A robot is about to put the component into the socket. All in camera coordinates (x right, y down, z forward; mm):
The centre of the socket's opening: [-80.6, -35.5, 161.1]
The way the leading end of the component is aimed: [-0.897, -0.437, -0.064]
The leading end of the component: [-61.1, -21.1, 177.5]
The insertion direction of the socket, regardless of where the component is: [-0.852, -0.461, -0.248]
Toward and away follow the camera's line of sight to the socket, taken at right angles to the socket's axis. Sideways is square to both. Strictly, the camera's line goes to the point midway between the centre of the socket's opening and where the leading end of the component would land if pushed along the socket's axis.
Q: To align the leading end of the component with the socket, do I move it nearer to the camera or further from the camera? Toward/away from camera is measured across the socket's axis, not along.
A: nearer
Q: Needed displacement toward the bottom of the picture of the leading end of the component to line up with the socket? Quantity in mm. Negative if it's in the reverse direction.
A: -2.9
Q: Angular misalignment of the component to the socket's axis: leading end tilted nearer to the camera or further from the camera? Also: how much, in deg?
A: 11° further
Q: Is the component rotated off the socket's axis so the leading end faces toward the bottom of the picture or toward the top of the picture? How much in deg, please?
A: 2° down
